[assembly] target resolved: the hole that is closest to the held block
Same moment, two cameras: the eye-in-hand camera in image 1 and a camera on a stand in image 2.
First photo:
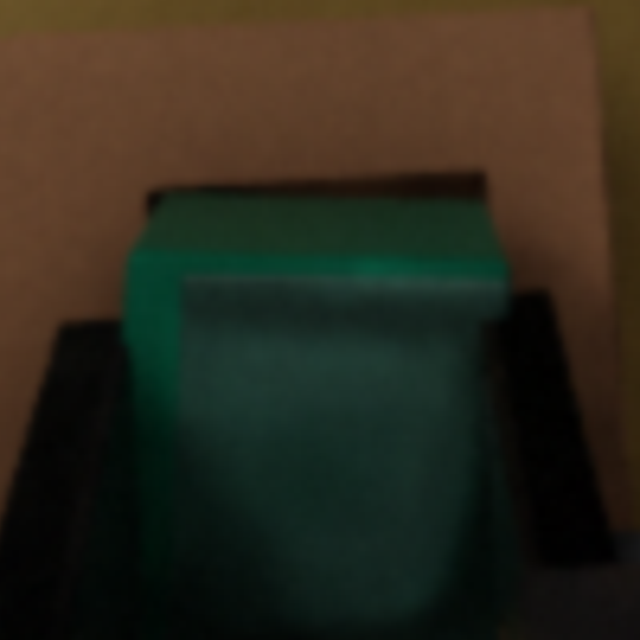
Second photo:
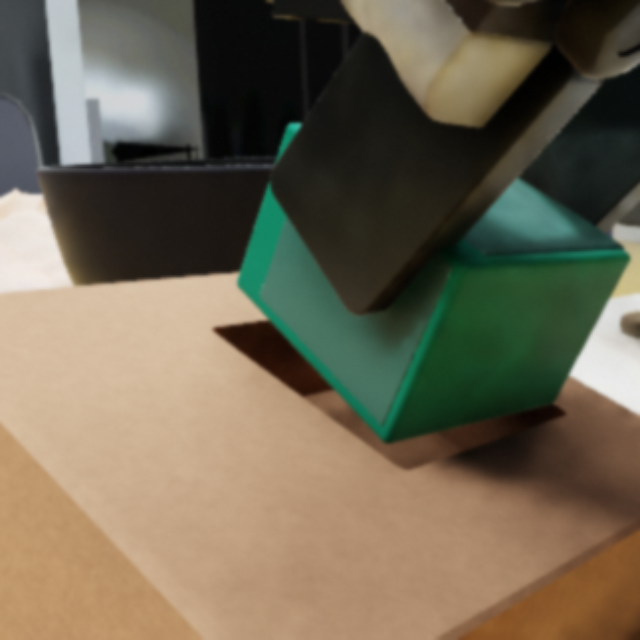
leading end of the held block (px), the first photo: (319, 367)
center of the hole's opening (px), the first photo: (325, 365)
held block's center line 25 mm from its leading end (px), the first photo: (312, 462)
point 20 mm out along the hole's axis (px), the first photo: (325, 401)
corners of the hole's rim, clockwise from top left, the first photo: (144, 189), (489, 169), (512, 546), (151, 574)
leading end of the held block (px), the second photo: (395, 346)
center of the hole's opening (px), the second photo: (393, 371)
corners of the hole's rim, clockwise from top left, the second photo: (208, 328), (385, 303), (570, 413), (404, 472)
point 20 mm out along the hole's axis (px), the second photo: (432, 240)
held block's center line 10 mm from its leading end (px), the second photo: (421, 286)
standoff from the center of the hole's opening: 4 mm
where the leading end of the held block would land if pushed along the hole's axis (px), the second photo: (388, 371)
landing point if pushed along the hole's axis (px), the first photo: (320, 361)
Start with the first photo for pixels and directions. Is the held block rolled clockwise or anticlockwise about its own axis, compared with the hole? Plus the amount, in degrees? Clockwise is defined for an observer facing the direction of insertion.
clockwise, 5°
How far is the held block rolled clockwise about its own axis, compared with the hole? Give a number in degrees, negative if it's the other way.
5
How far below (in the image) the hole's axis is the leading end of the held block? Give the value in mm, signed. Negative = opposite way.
0
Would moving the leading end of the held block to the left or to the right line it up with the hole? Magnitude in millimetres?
right, 1 mm
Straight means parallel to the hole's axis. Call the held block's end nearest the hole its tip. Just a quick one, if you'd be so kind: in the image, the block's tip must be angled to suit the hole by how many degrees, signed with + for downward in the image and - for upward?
+9°
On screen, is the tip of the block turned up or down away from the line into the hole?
up
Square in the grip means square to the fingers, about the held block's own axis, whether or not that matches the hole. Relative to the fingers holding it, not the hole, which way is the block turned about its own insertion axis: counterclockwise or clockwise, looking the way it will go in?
Clockwise
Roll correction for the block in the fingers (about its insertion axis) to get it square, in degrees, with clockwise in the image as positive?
-6°
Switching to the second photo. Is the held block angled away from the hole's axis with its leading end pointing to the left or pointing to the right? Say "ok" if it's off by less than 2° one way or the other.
left
